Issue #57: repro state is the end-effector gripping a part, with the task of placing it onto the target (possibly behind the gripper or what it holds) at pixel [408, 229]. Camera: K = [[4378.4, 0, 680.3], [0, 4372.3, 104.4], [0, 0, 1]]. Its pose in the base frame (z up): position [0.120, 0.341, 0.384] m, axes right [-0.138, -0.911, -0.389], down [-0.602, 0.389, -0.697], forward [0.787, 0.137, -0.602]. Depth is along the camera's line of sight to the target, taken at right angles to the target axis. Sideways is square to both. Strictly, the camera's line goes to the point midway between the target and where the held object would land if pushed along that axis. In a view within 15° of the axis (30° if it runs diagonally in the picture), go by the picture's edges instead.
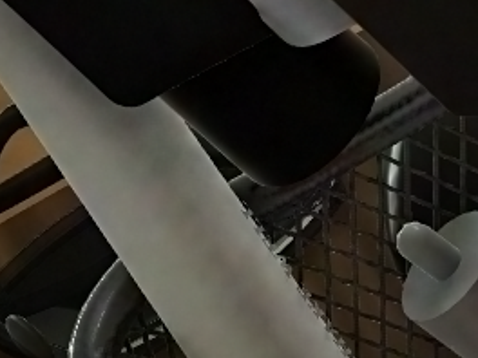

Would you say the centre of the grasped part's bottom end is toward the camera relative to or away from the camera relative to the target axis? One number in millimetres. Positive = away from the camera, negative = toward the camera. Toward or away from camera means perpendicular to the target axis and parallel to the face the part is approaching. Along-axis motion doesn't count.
-5.6
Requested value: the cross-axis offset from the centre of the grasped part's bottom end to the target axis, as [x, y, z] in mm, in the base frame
[5.9, -0.5, 0.0]
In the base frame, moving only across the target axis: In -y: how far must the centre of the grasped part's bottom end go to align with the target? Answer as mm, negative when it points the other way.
0.5
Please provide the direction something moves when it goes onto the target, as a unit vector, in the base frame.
[0.00, 0.00, -1.00]
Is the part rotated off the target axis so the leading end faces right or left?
right
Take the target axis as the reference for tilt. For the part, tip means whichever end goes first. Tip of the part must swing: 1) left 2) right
1
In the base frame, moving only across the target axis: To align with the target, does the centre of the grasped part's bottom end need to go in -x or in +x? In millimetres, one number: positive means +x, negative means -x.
5.9
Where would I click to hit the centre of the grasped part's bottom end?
(312, 114)
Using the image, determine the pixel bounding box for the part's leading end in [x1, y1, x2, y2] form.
[244, 40, 381, 188]
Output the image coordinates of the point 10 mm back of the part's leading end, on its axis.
(250, 59)
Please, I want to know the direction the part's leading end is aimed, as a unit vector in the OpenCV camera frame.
[0.60, 0.56, 0.58]
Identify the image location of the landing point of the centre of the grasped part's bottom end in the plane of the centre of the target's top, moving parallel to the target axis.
(408, 266)
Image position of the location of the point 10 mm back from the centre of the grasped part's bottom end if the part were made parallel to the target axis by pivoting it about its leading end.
(269, 46)
